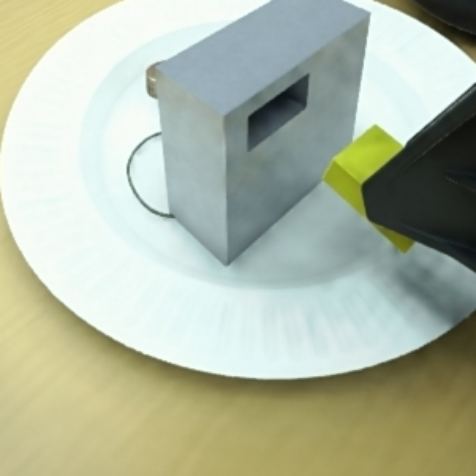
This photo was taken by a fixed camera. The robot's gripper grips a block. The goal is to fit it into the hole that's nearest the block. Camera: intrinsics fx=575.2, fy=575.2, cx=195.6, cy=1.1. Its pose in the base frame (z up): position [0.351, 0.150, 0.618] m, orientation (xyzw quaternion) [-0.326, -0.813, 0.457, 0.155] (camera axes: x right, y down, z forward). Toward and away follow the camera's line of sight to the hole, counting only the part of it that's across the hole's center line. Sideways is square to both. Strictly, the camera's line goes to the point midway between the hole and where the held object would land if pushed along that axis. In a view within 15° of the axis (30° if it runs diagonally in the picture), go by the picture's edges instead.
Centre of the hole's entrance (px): (279, 111)
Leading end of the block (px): (348, 149)
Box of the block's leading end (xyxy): [320, 121, 375, 179]
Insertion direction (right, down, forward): [-0.67, -0.37, 0.64]
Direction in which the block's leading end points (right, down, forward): [-0.67, -0.56, 0.49]
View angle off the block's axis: 81 degrees
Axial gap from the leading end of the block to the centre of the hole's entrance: 23.6 mm
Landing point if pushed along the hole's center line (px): (293, 114)
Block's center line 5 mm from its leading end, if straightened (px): (361, 158)
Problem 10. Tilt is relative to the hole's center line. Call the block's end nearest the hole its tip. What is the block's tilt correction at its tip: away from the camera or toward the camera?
The tip needs 11° away from the camera.
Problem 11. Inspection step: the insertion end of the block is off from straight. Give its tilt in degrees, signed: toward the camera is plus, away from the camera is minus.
11°
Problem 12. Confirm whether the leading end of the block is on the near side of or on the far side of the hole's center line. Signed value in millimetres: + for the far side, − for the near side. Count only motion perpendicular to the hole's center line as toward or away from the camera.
10.3
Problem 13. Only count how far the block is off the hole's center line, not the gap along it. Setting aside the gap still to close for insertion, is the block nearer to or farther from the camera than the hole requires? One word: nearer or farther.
farther
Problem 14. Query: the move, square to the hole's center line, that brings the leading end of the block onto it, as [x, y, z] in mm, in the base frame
[8.0, 0.0, 6.7]
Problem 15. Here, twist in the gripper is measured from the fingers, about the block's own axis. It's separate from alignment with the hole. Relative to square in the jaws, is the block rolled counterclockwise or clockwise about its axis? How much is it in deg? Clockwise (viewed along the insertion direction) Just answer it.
0 degrees
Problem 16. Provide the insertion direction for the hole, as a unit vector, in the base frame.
[0.00, -1.00, 0.00]
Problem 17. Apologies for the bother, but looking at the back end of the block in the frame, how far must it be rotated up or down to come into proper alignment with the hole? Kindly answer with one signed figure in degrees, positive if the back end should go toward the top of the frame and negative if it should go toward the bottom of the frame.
+9°
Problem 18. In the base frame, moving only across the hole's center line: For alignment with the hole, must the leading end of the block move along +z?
Yes
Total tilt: 14 degrees
